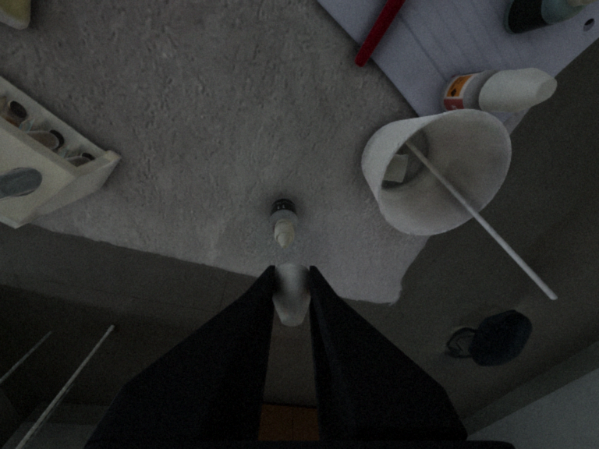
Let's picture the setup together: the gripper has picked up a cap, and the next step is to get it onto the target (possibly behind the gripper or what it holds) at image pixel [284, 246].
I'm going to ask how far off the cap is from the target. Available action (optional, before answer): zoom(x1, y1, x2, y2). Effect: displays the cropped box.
zoom(240, 220, 360, 340)
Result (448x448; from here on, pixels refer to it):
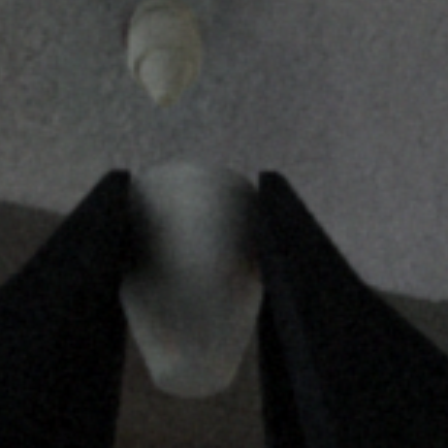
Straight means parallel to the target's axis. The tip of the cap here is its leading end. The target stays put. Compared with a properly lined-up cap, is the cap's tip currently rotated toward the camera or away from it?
The tip is rotated 13° toward the camera.
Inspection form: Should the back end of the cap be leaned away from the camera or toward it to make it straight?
The back end should be leaned 13° toward the camera.
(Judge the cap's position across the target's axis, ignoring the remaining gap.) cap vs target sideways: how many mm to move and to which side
3.7 mm, left
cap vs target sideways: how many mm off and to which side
3.7 mm, right
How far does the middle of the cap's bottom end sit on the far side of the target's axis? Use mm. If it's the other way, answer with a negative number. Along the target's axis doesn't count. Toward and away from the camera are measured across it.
-0.4
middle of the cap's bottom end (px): (191, 201)
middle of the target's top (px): (166, 100)
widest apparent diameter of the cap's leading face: 136 px
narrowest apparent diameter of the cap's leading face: 77 px
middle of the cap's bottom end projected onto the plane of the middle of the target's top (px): (188, 98)
